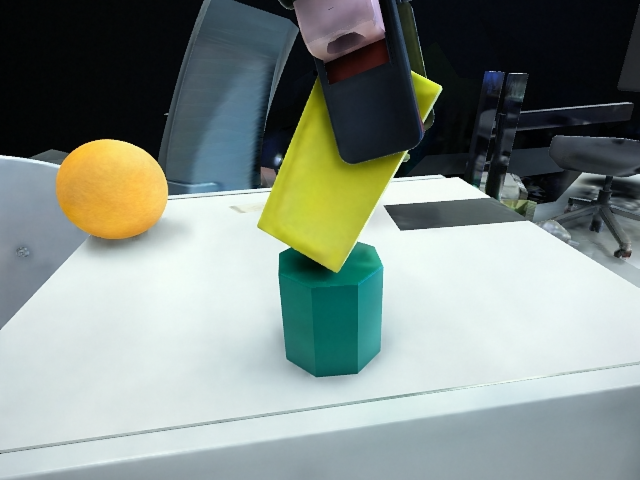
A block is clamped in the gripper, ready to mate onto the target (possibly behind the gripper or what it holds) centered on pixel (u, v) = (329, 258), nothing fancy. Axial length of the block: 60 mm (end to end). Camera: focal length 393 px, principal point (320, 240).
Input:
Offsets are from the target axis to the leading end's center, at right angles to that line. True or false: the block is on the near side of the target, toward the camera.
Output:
True
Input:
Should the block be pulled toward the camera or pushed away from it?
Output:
pushed
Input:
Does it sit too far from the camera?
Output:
No.
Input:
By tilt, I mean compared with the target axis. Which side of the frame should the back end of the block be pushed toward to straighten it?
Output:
Left
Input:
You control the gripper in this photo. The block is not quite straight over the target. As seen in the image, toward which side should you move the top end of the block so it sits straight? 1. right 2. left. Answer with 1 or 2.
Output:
2
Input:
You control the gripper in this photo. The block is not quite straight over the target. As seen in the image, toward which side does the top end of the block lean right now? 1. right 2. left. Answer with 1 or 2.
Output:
1
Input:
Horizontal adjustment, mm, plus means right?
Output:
6 mm
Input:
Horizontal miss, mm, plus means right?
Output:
-6 mm
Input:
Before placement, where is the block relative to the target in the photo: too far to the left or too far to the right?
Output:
It's too far to the left.
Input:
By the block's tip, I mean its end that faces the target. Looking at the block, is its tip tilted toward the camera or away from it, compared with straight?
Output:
away
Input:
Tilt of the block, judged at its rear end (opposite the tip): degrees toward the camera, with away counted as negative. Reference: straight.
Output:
4°
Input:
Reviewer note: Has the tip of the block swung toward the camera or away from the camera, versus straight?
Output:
The tip has swung 4° away from the camera.
